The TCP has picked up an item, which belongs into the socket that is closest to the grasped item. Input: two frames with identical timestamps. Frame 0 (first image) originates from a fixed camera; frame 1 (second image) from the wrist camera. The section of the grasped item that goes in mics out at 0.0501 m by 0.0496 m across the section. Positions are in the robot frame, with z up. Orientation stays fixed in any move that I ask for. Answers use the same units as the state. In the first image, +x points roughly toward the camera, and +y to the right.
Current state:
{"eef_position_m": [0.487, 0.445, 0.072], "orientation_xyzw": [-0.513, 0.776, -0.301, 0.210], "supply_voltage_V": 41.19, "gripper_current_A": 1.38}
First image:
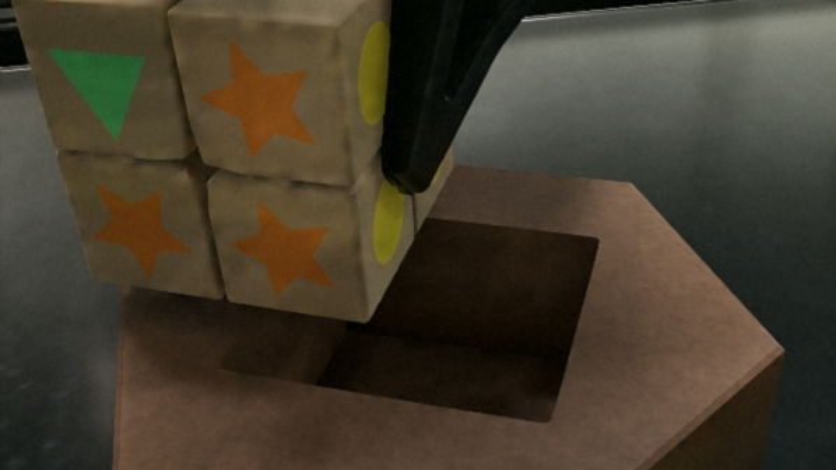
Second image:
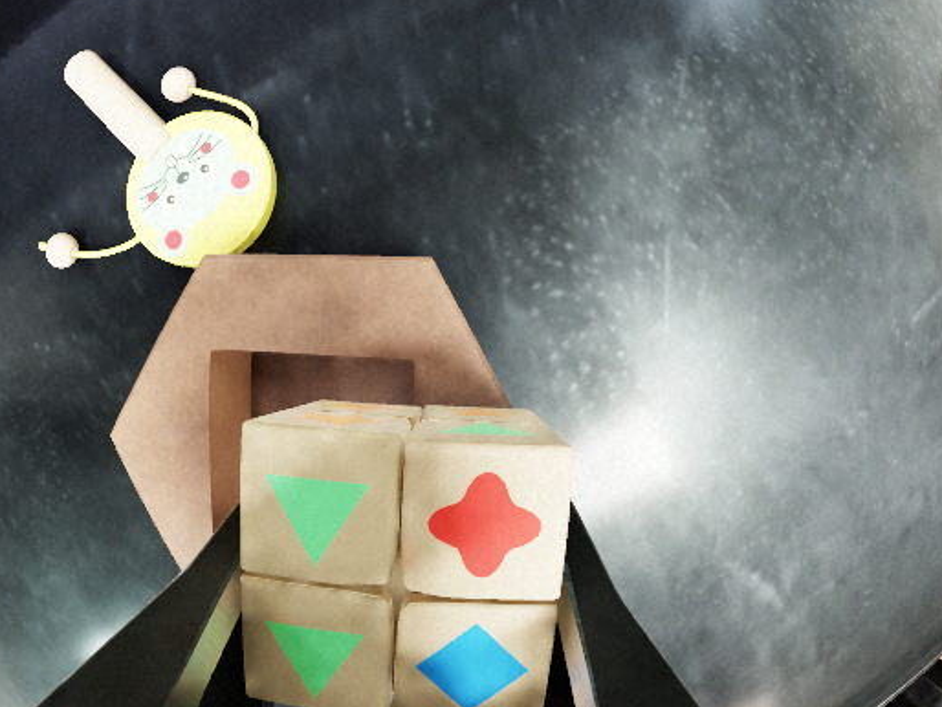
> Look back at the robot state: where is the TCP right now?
[0.487, 0.445, 0.072]

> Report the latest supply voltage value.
41.19 V

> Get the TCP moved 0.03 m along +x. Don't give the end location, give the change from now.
[0.030, 0.000, 0.000]
